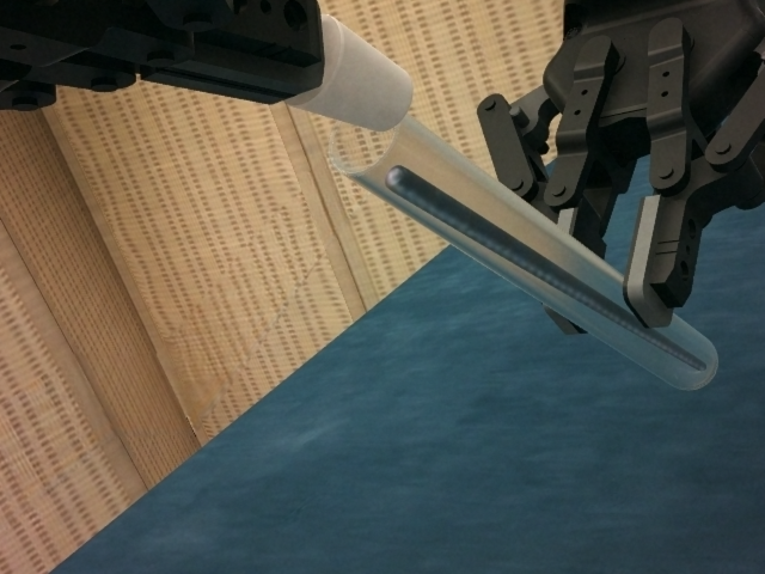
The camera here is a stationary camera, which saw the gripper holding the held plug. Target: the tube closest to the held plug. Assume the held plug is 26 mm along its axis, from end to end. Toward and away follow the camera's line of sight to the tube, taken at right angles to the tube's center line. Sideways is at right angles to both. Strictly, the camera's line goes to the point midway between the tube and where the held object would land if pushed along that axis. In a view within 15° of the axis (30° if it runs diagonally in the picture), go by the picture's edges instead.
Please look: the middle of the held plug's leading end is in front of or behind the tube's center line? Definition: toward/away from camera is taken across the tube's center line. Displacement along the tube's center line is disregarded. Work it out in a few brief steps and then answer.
Leading end at (390, 101), tube at (362, 134)
Gap along the axis ≈ 5.4 mm
Pushed straight in, it lands at (404, 111)
Its miss has a component of 20.5 px toward the viewer
Scale that way ≈ 2.92 px/mm
Offset = 20.5 / 2.92 = 7.0 mm
Answer: In front
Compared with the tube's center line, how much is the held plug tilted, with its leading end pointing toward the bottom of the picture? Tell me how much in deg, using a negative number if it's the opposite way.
-8
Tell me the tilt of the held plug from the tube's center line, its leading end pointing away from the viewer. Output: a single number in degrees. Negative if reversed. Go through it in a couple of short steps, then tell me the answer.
Leading end at (390, 101)
20 mm back along its center line: (327, 69)
If it were straight, that would be at (335, 59)
The difference has a component of 1.9 px away from the viewer
At about 2.96 px/mm, that's 1.9 / 2.96 = 0.6 mm
Its rear end leans asin(0.6 / 20) = 2° that way, so its leading end points toward the viewer
Answer: -2
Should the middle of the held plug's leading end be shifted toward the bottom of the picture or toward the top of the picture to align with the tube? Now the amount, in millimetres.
Down, 10.0 mm
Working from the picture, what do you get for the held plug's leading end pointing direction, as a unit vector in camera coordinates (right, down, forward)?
[0.69, 0.23, 0.69]
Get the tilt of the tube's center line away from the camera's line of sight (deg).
48°
